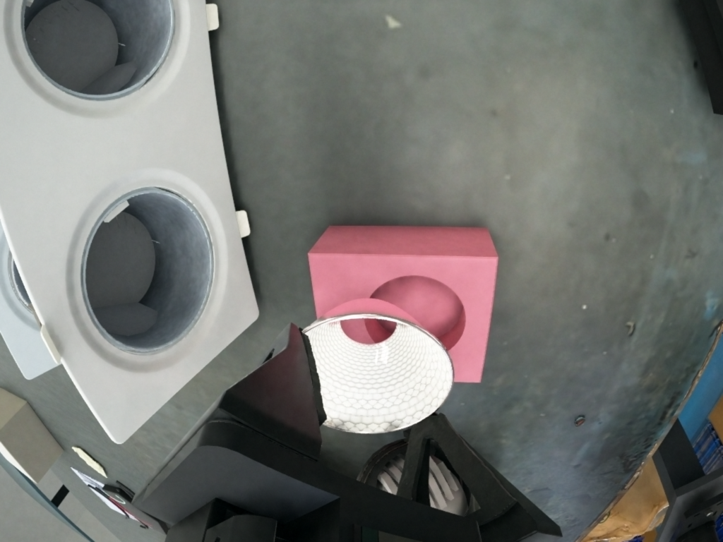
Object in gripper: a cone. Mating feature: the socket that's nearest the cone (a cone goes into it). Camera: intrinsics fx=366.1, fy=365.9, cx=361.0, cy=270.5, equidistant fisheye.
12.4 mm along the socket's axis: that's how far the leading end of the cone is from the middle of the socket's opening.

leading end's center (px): [368, 323]
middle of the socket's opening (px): [414, 321]
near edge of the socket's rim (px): [425, 276]
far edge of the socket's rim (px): [405, 359]
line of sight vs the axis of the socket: 34 degrees
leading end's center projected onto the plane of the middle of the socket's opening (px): [372, 309]
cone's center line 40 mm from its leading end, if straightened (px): [351, 377]

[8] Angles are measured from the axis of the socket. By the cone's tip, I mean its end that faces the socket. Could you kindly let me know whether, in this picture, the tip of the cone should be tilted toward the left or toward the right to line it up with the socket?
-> The tip should be tilted toward the right.

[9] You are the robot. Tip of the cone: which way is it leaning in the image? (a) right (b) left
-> b

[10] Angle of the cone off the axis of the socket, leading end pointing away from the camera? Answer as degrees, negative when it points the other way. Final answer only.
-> -3

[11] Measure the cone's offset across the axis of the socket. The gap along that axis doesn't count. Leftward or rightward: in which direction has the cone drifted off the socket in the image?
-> Leftward

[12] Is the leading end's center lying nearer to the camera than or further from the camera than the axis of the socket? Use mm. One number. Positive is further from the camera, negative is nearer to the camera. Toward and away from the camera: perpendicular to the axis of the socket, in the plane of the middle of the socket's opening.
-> -1.8
